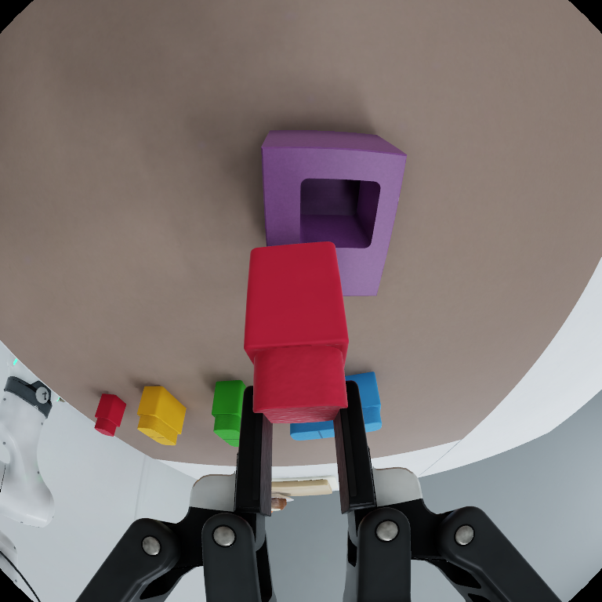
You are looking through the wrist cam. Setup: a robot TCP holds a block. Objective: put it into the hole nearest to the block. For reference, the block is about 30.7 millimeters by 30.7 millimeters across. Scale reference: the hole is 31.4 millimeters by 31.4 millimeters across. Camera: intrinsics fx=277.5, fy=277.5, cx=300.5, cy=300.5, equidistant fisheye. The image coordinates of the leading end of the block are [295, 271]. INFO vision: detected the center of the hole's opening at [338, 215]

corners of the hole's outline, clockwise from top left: [300, 178], [381, 182], [370, 248], [299, 247]
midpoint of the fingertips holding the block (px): [301, 397]
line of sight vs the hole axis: 27°
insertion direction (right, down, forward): [-0.03, -0.69, 0.72]
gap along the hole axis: 15.4 mm
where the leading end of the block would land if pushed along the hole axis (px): [295, 250]
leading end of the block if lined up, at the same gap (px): [344, 234]
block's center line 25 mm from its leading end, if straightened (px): [296, 318]

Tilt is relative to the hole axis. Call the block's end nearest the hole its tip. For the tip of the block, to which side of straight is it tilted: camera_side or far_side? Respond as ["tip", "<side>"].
["tip", "camera_side"]

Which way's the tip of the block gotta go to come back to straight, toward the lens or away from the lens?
Away

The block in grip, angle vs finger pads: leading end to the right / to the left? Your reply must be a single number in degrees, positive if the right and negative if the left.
0

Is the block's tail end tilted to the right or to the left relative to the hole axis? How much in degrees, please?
1° left

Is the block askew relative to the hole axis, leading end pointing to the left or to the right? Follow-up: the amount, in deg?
1° right

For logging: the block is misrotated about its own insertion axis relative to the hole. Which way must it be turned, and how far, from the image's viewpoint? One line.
clockwise 6 degrees

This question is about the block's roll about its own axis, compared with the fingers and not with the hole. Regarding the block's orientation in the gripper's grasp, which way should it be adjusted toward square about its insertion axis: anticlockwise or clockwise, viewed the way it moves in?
Clockwise

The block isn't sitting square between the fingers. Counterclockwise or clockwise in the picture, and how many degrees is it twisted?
Counterclockwise, 3°

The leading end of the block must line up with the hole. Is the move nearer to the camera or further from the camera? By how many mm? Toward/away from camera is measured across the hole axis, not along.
13.8 mm nearer

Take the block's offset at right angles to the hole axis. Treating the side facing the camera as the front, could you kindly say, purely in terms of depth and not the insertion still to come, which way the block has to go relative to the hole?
Toward the front

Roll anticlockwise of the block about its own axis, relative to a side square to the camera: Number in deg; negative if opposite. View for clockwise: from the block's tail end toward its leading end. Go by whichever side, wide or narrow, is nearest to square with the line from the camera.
4
